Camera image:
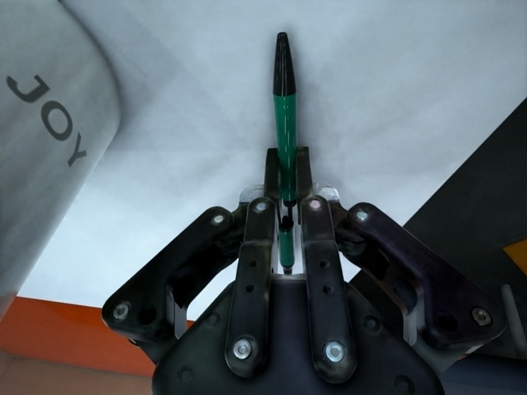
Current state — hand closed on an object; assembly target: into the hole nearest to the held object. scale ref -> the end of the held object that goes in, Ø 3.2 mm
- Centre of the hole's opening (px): (285, 223)
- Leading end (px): (290, 219)
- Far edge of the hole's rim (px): (285, 218)
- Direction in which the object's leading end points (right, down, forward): [0.10, 0.70, 0.71]
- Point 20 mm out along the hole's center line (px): (283, 200)

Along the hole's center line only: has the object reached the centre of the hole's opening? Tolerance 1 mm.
Yes
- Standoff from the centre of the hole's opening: 0.6 mm
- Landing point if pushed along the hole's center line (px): (290, 219)
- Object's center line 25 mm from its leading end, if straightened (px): (289, 189)
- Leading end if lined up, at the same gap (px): (285, 222)

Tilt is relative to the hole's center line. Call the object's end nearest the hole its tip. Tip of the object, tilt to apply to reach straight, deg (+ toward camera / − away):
4°

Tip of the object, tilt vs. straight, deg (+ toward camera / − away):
-4°

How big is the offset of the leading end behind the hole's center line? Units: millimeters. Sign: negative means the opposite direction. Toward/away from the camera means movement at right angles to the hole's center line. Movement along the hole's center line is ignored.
3.0

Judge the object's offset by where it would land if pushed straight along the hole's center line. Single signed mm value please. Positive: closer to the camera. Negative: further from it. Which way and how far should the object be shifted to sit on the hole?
3.0

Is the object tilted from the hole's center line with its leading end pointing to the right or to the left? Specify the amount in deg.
0 degrees
